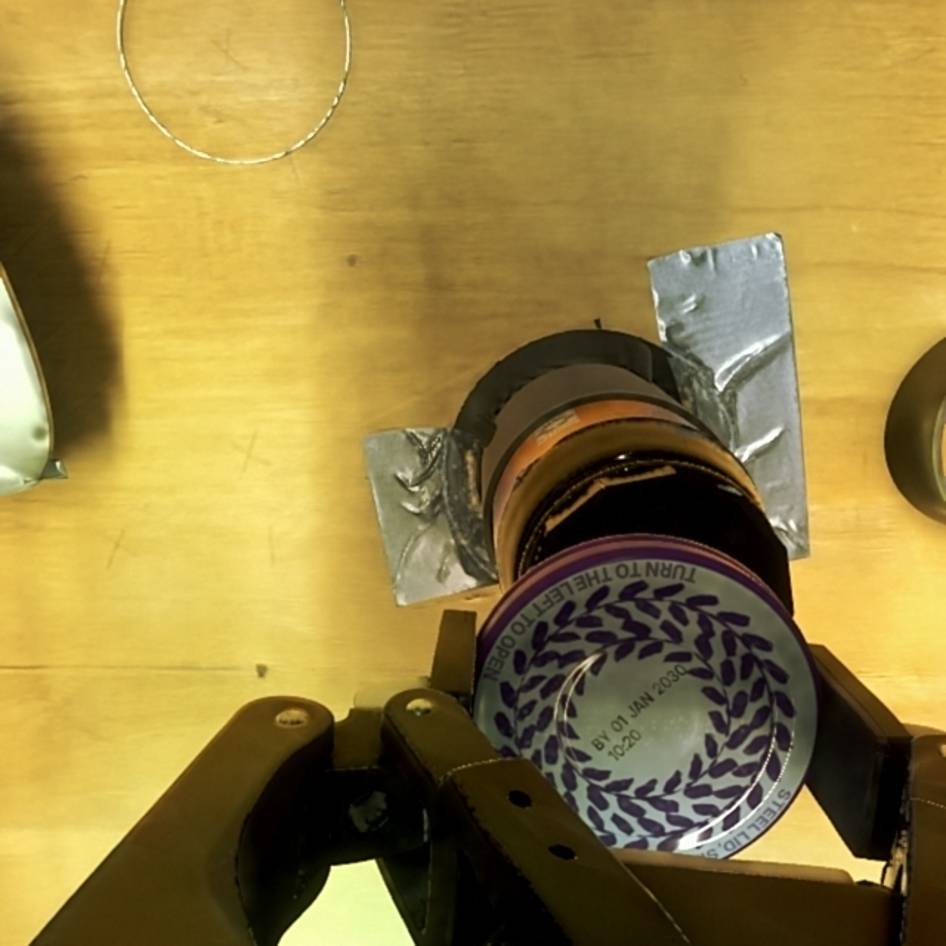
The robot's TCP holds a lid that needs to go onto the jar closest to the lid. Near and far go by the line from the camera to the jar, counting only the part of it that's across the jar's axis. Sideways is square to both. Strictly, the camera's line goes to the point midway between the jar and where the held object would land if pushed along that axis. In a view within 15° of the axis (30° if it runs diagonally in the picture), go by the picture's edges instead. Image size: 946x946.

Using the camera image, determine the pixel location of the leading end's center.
[634, 700]
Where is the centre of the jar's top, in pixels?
[658, 605]
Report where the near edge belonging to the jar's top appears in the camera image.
[607, 485]
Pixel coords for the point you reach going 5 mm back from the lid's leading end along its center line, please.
[639, 712]
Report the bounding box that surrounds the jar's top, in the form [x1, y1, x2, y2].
[523, 473, 794, 726]
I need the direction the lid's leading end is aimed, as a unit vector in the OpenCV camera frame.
[0.03, -0.18, 0.98]
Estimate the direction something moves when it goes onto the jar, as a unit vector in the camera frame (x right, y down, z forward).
[0.02, -0.23, 0.97]
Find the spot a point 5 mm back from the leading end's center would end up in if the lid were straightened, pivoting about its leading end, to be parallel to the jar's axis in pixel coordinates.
[639, 713]
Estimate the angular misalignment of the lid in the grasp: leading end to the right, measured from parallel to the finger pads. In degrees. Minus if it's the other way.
0
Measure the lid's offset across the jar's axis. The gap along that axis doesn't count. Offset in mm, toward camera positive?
-4.4 mm
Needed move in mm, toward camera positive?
4.4 mm
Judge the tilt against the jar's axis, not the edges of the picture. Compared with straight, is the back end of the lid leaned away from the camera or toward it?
Toward the camera
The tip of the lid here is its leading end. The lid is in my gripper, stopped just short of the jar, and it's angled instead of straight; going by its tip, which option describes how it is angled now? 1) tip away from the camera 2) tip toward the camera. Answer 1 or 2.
1
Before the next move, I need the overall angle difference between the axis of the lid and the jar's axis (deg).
3
